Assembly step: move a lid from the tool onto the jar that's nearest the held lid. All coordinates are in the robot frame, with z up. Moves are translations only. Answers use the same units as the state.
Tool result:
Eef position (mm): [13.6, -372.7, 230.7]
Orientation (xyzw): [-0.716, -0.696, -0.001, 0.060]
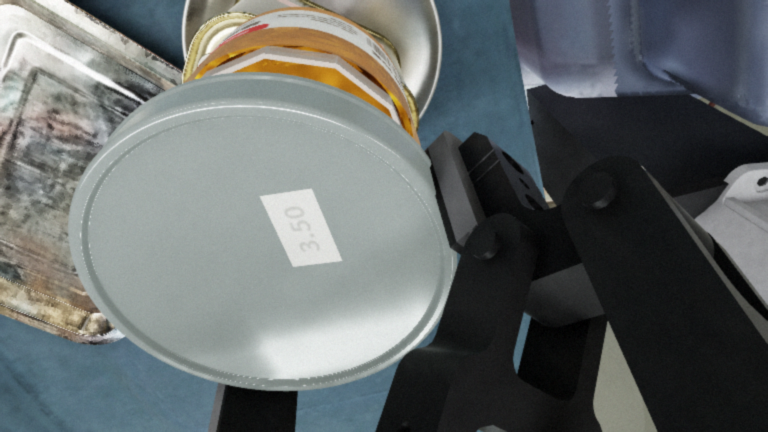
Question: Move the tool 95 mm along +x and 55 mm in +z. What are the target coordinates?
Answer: [108.6, -372.7, 285.7]
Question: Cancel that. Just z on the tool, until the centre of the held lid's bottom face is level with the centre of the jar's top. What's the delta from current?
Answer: [0.0, 0.0, -39.4]
